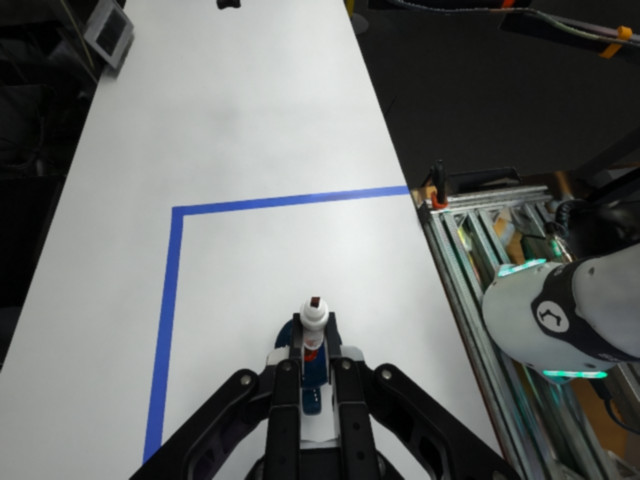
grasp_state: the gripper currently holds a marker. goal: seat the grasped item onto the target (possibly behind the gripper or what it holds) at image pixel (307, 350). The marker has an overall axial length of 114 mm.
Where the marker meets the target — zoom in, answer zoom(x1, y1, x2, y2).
zoom(280, 290, 380, 390)
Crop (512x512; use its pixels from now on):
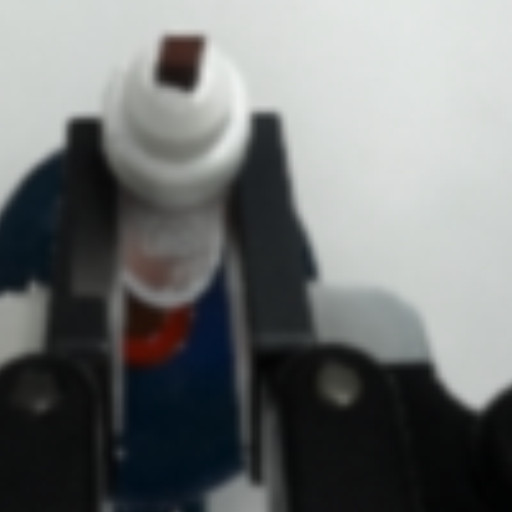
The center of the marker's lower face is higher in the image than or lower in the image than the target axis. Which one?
Higher
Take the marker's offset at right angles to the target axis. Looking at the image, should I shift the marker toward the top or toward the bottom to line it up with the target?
Shift it toward the bottom of the image.
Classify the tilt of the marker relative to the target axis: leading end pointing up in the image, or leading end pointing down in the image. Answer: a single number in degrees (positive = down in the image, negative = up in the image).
8
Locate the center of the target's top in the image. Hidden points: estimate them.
[140, 309]
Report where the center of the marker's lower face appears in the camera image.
[168, 251]
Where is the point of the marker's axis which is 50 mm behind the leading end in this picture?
[172, 189]
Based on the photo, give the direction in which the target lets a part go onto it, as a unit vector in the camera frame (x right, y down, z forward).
[-0.03, 0.41, 0.91]
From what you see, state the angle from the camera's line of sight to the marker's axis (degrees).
10°
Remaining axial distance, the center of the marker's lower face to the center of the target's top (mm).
Unclear from nearly end-on: probably 0 to 24 mm. A look from the side would help.
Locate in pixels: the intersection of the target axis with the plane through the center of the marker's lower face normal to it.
[139, 309]
